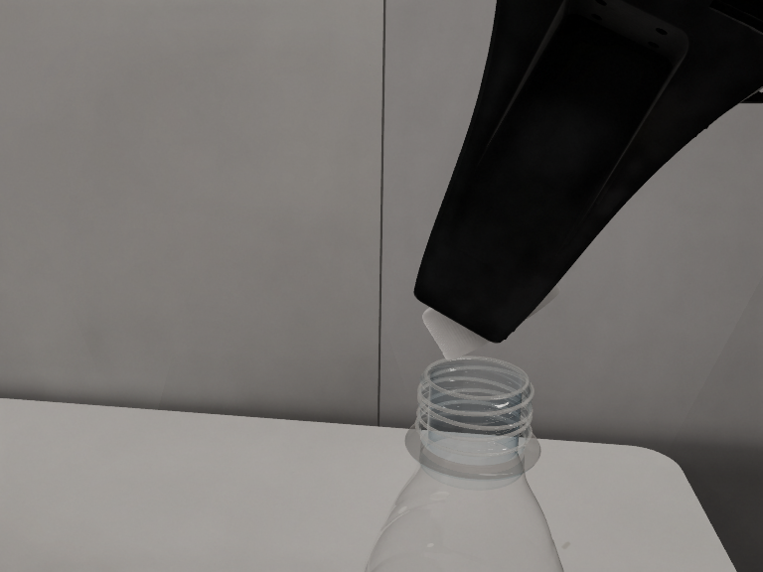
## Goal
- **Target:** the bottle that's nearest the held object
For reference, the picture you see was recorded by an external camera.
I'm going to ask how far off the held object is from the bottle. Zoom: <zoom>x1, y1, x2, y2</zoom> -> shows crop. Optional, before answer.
<zoom>350, 200, 640, 490</zoom>
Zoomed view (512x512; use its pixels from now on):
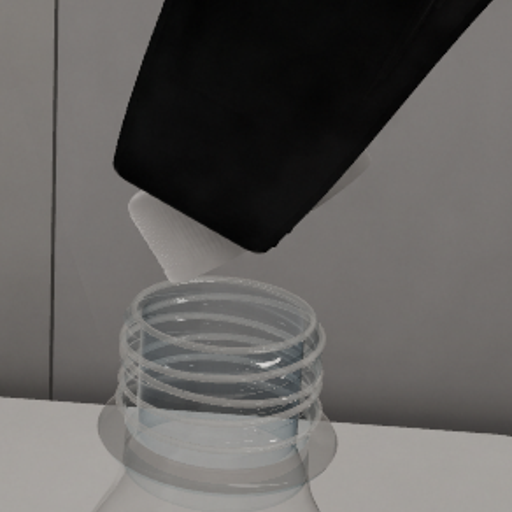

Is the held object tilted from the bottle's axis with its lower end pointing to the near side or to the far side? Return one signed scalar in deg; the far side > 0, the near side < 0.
-11

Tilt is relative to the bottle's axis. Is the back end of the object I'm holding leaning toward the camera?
No.

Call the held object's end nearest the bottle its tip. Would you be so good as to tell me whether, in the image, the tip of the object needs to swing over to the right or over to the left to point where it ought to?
It needs to swing 36° over to the left.

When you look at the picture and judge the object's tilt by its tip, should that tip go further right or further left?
The tip should go further left.

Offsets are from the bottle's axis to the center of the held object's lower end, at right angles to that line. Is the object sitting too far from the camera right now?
Yes

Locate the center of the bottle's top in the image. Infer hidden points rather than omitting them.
(223, 309)

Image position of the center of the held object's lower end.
(269, 220)

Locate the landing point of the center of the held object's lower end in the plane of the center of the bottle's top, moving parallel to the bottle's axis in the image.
(264, 296)
